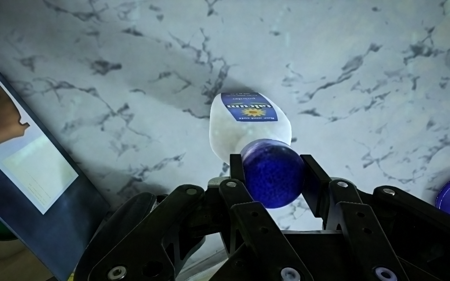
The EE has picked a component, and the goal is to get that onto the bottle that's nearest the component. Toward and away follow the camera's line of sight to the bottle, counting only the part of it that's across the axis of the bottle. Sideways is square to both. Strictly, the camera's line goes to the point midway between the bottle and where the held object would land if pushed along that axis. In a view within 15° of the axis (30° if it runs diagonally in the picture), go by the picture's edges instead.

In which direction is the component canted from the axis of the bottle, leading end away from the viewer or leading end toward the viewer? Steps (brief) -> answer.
If it were straight, the component would be seen about 31° from end-on
It's seen about 24° from end-on
Its rear end leans 31 - 24 = 7° toward the viewer, so its leading end points away from the viewer
So: Away
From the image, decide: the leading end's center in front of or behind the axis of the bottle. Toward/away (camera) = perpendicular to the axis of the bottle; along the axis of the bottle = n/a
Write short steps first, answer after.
Leading end at (269, 169), bottle at (262, 162)
Gap along the axis ≈ 16.3 mm
Pushed straight on, it lands at (263, 158)
Its miss has a component of 3.2 px toward the viewer
Scale that way ≈ 1.26 px/mm
Offset = 3.2 / 1.26 = 2.5 mm
So: In front
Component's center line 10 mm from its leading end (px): (272, 175)
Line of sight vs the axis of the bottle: 29°
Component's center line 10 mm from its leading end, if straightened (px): (272, 177)
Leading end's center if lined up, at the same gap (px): (267, 174)
